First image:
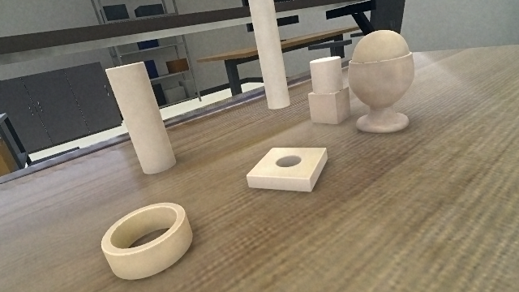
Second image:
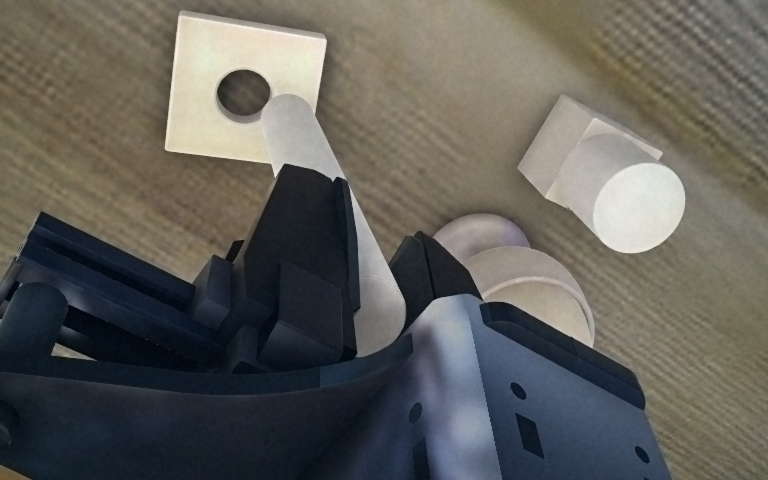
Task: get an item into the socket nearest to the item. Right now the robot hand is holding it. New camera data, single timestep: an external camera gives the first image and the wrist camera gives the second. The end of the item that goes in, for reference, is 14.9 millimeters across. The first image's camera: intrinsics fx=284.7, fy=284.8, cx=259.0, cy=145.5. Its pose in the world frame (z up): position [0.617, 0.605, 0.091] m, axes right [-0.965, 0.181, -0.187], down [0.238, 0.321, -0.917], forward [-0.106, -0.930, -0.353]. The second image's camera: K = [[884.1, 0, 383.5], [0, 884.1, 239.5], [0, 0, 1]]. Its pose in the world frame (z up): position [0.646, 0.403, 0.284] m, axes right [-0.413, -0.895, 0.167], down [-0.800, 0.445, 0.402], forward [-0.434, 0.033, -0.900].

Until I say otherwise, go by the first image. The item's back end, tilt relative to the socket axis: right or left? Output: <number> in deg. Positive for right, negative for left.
0

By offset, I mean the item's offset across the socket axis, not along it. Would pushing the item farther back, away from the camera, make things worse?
Yes

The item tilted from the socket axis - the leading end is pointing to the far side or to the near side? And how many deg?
1° to the near side

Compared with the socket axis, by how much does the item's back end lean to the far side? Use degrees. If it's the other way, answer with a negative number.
1

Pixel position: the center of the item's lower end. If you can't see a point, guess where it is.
(279, 106)

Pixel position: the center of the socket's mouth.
(288, 160)

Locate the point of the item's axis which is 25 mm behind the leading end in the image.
(272, 68)

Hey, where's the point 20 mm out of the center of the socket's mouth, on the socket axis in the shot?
(283, 133)

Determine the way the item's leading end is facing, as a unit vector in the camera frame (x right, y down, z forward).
[0.20, 0.92, 0.34]

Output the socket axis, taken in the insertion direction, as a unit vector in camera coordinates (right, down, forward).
[0.19, 0.92, 0.35]

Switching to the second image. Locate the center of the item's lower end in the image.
(287, 119)

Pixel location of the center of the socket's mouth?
(244, 97)

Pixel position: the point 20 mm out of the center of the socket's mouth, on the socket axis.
(246, 114)

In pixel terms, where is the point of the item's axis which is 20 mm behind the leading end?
(293, 140)

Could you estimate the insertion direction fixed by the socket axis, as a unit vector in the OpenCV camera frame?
[-0.17, -0.40, 0.90]

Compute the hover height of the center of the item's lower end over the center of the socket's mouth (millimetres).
35.9

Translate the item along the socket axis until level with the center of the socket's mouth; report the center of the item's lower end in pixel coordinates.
(279, 87)

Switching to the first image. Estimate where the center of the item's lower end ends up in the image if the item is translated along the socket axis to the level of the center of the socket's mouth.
(287, 154)
